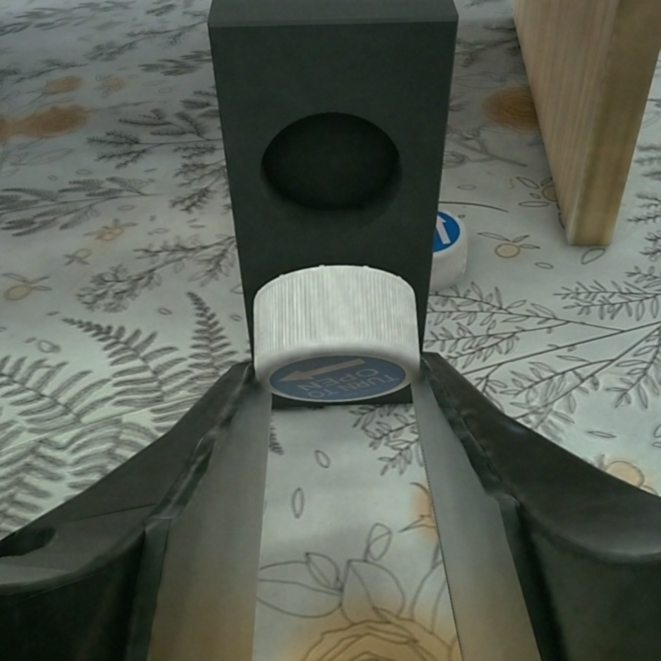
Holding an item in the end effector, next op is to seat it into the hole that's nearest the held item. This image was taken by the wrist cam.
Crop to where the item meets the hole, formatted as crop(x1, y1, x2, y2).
crop(150, 10, 520, 380)
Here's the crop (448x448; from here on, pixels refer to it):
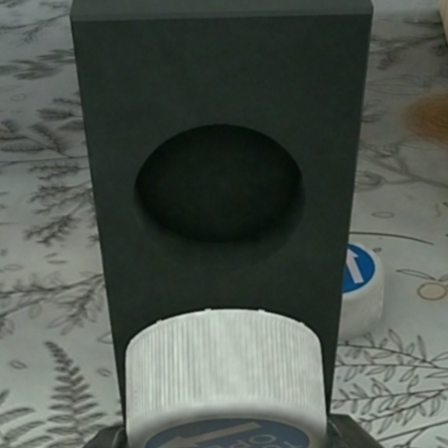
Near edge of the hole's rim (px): x=215, y=124

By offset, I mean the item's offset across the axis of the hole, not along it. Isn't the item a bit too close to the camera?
No

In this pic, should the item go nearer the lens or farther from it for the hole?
Nearer
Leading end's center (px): x=223, y=352
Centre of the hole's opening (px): x=219, y=202
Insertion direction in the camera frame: [-0.03, -0.71, 0.70]
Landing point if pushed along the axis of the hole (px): x=217, y=216

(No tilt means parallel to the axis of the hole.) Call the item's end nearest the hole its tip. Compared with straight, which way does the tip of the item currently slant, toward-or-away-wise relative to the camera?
Toward the camera
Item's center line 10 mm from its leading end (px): x=225, y=412

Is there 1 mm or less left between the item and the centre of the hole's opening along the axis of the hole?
No
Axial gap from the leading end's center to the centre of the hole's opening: 37 mm
